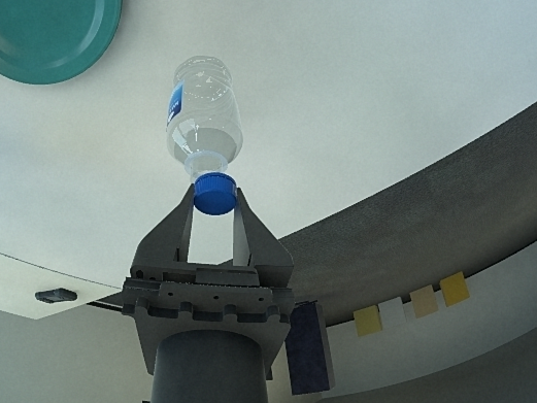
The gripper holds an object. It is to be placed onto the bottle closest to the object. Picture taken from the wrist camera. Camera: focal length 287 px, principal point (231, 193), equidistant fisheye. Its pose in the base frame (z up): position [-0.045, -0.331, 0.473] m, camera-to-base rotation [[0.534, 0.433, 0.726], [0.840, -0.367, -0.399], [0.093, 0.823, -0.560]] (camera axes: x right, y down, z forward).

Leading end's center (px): (215, 186)
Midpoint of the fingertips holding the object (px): (216, 192)
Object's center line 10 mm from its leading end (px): (215, 197)
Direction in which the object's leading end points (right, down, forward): [-0.03, -0.78, 0.63]
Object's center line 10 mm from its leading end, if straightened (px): (216, 198)

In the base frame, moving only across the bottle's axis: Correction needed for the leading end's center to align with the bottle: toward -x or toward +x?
-x

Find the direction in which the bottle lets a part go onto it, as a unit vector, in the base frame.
[0.00, 0.00, -1.00]

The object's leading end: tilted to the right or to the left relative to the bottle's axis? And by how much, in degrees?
4° right

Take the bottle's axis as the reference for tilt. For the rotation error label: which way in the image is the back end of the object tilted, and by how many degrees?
Left, 4°

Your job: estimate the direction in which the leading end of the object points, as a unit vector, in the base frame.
[0.10, 0.01, -0.99]

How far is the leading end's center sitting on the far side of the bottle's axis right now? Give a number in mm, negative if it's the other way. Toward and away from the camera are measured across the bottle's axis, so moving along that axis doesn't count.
3.1

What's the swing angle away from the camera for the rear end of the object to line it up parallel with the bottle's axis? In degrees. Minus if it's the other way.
5

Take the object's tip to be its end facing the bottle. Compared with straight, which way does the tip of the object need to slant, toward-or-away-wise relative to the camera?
Toward the camera
